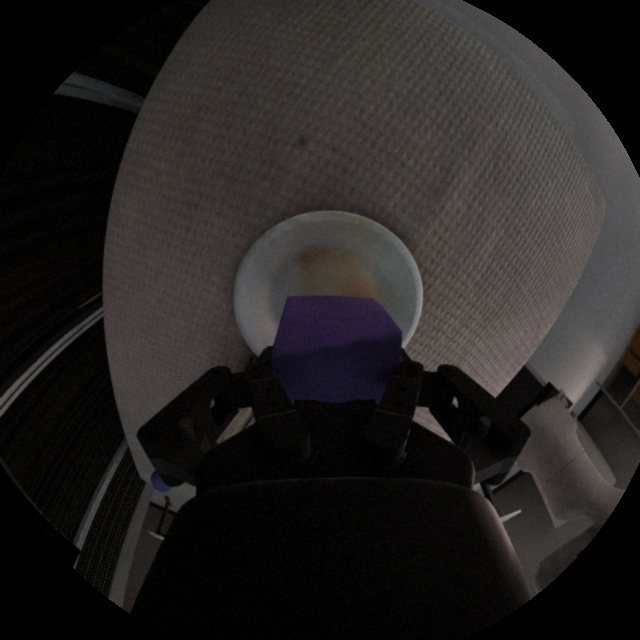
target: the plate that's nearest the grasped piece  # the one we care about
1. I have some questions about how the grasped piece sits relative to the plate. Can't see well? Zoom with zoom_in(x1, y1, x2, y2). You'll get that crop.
zoom_in(210, 130, 500, 420)
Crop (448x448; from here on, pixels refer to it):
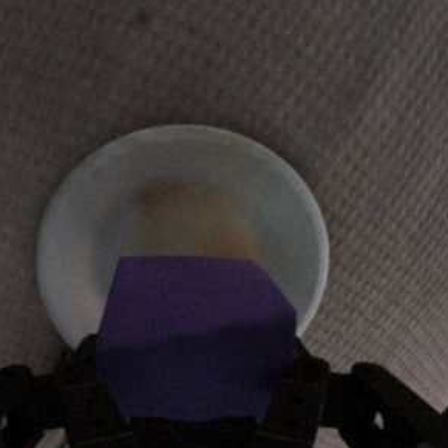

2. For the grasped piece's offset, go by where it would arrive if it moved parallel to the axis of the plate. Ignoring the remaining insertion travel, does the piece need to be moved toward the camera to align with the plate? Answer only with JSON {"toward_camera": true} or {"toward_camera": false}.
{"toward_camera": true}

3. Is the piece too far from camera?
Yes

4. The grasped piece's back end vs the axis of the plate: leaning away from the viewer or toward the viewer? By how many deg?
Away, 3 degrees

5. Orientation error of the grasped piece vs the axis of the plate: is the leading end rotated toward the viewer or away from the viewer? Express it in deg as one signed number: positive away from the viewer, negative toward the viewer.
-3

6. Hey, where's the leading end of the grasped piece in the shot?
[185, 316]

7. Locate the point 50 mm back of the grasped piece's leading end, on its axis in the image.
[187, 388]

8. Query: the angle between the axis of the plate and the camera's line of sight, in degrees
27 degrees

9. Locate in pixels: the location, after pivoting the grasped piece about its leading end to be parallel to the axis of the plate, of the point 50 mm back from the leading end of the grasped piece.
[189, 383]

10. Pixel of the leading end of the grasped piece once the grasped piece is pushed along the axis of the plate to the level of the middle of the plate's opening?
[183, 290]
